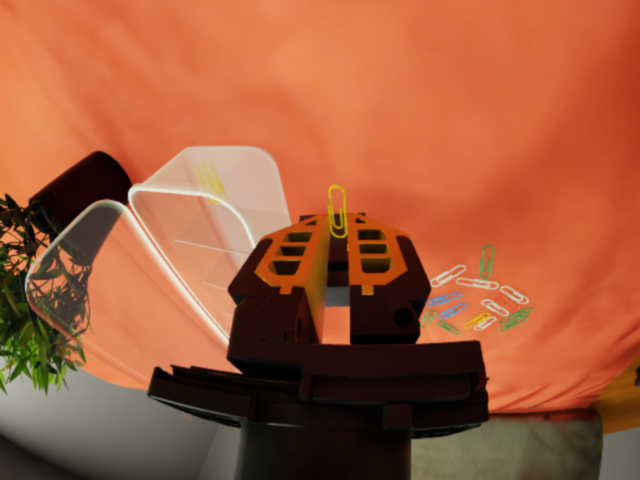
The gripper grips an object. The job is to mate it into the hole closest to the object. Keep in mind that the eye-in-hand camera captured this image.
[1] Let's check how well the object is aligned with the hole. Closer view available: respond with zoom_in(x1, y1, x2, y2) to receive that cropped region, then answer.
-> zoom_in(300, 190, 410, 300)
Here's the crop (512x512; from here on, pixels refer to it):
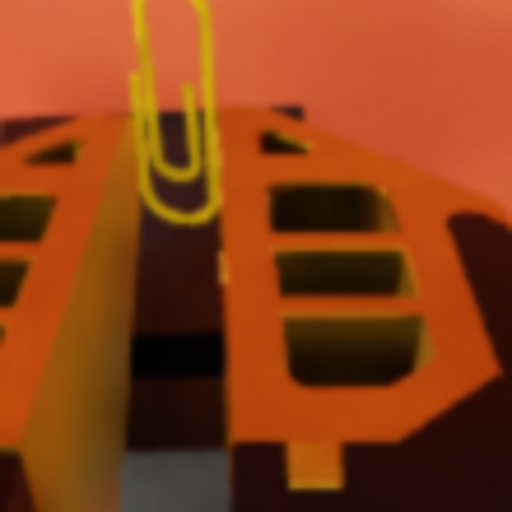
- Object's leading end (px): [182, 222]
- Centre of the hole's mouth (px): [174, 355]
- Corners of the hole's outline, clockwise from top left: [113, 335], [237, 331], [237, 376], [111, 380]
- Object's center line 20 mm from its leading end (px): [170, 92]
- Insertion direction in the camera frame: [0.12, 0.67, 0.73]
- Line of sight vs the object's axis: 42°
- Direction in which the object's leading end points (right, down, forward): [0.11, 0.66, 0.75]
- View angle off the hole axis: 37°
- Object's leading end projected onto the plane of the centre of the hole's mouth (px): [188, 289]
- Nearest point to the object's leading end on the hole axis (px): [167, 289]
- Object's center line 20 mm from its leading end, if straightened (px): [168, 90]
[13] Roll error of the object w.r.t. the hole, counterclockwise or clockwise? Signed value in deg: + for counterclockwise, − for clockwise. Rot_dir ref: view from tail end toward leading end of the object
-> -15
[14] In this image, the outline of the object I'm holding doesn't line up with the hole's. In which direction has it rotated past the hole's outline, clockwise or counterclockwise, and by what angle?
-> Clockwise, 15°.
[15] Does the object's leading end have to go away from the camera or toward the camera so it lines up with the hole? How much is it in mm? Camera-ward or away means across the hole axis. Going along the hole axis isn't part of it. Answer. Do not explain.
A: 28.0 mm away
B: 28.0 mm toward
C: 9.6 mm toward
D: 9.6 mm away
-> C
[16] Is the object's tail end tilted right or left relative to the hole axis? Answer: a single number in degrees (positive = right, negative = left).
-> 0
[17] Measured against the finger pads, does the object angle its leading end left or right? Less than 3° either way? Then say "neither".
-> neither
